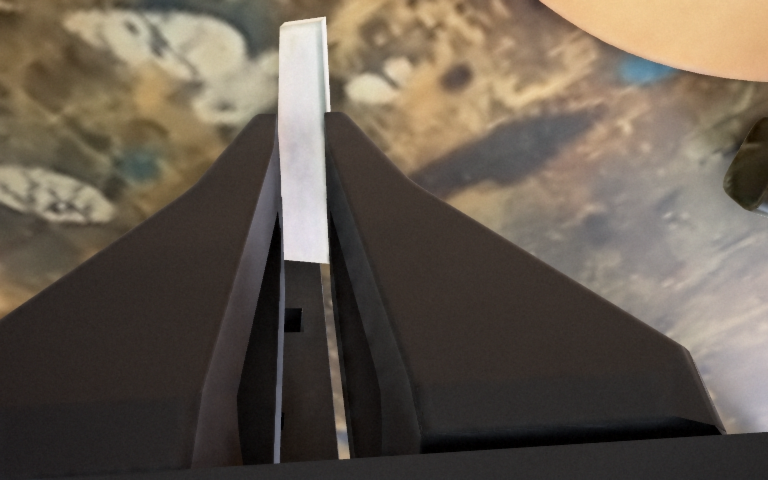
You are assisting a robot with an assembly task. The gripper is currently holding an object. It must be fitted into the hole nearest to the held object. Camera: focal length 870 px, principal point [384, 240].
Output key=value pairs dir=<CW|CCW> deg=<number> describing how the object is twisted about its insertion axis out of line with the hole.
dir=CW deg=19
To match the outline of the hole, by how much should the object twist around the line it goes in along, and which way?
Anticlockwise, 19°.
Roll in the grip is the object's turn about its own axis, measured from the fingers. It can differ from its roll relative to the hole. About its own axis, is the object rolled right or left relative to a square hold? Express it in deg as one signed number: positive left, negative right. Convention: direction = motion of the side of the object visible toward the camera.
16
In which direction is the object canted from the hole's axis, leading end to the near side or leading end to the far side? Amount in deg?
13 degrees to the near side
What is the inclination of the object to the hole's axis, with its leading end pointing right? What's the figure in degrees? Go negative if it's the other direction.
5
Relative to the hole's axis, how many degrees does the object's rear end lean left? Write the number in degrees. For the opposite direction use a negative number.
5
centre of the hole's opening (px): [266, 320]
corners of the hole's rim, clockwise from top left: [228, 308], [302, 308], [303, 332], [228, 333]
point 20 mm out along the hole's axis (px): [270, 231]
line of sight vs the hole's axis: 42 degrees
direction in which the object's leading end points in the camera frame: [-0.03, 0.87, 0.50]
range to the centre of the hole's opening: 14.7 cm
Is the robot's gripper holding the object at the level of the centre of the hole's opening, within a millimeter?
no
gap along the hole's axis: 15.1 mm
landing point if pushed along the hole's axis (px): [301, 323]
